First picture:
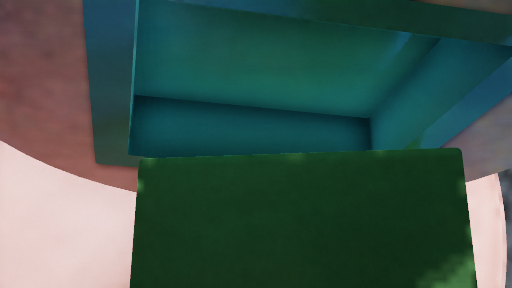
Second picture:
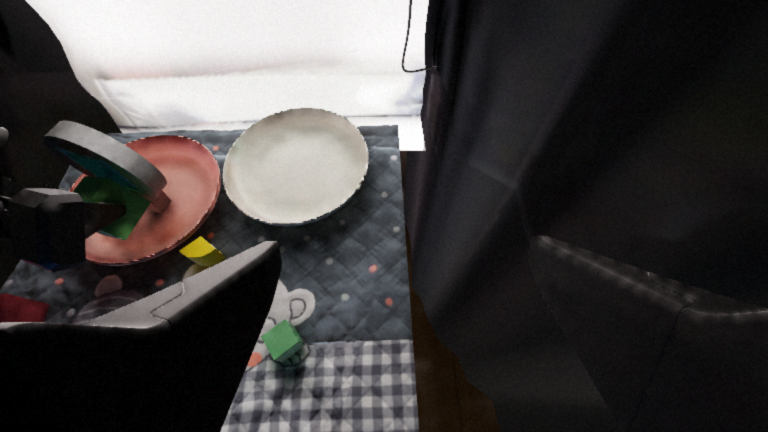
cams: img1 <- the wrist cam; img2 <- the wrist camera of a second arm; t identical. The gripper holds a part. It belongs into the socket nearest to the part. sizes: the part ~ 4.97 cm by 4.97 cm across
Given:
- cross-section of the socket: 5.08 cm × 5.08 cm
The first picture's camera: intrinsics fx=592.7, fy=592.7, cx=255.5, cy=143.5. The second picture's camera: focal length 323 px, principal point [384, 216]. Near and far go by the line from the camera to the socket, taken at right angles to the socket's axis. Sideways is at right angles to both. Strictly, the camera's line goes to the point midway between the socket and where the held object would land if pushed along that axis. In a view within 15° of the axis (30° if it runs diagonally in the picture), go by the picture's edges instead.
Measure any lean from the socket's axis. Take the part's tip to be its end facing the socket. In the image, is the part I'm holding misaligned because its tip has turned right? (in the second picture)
No

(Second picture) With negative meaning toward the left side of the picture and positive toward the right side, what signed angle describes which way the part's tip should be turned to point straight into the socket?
+3°

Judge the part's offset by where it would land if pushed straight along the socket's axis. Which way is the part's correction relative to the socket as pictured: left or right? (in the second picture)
Left

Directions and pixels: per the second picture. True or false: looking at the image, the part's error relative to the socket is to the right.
True

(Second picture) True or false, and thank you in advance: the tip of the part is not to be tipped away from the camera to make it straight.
False

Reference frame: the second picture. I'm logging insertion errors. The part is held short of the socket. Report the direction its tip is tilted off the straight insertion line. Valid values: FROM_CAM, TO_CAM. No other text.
TO_CAM

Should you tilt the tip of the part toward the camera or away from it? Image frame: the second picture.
away

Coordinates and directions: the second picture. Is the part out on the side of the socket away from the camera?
Yes

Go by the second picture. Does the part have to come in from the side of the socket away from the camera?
Yes
